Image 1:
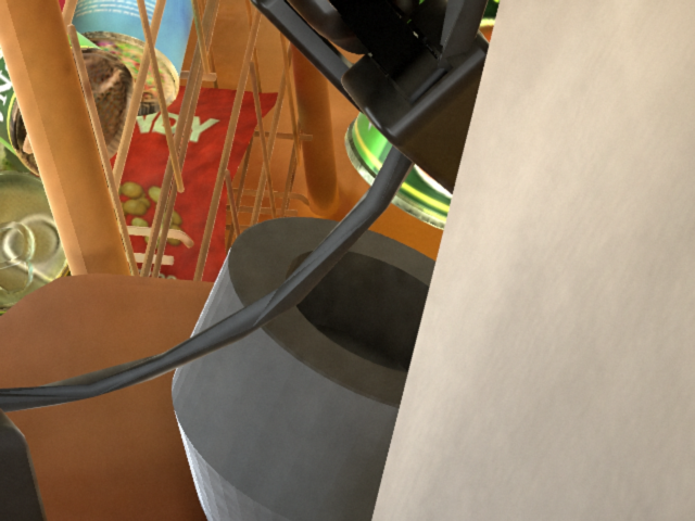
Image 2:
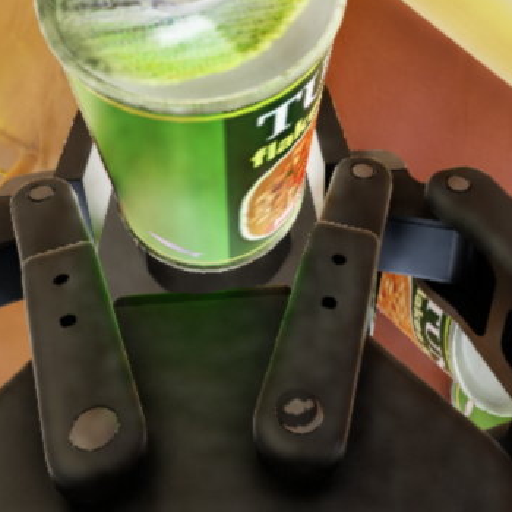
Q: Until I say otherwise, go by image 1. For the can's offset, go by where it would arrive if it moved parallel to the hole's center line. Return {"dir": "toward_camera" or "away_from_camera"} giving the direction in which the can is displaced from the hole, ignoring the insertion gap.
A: {"dir": "toward_camera"}
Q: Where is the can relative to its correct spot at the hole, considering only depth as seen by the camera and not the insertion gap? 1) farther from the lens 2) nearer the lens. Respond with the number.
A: 2
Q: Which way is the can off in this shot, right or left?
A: It's off to the left.
